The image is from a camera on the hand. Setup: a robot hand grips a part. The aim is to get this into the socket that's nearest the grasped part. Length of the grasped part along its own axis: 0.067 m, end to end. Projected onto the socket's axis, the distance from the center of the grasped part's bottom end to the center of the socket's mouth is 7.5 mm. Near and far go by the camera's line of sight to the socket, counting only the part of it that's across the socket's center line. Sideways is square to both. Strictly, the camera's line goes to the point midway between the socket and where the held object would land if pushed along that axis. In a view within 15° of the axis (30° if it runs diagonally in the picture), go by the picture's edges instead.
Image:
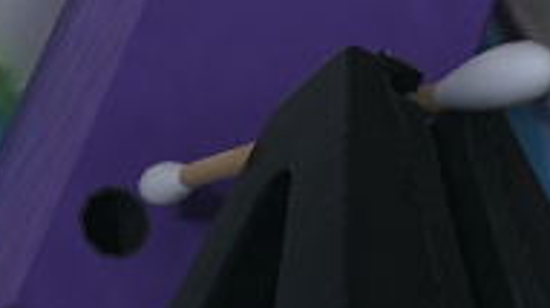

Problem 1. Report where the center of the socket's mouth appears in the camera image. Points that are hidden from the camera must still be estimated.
(114, 222)
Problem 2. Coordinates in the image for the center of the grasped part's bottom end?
(150, 188)
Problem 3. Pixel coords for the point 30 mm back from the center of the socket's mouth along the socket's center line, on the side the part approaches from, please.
(227, 161)
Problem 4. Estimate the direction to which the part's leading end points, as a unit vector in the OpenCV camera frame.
[-0.32, 0.25, 0.91]
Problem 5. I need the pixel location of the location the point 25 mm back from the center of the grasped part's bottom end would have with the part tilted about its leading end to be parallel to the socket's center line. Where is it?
(250, 132)
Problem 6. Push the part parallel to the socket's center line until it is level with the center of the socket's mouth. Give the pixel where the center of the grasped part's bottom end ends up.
(125, 202)
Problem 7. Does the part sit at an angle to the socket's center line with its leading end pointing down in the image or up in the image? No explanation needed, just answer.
up
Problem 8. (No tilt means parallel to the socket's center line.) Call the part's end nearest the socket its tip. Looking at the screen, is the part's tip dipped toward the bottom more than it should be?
No
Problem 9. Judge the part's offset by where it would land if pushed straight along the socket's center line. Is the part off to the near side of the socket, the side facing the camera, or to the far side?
far
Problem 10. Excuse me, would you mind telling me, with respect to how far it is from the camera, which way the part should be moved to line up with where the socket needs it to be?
Nearer the camera
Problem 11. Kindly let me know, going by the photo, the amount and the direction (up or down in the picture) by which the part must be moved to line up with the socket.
Down, 1.2 mm
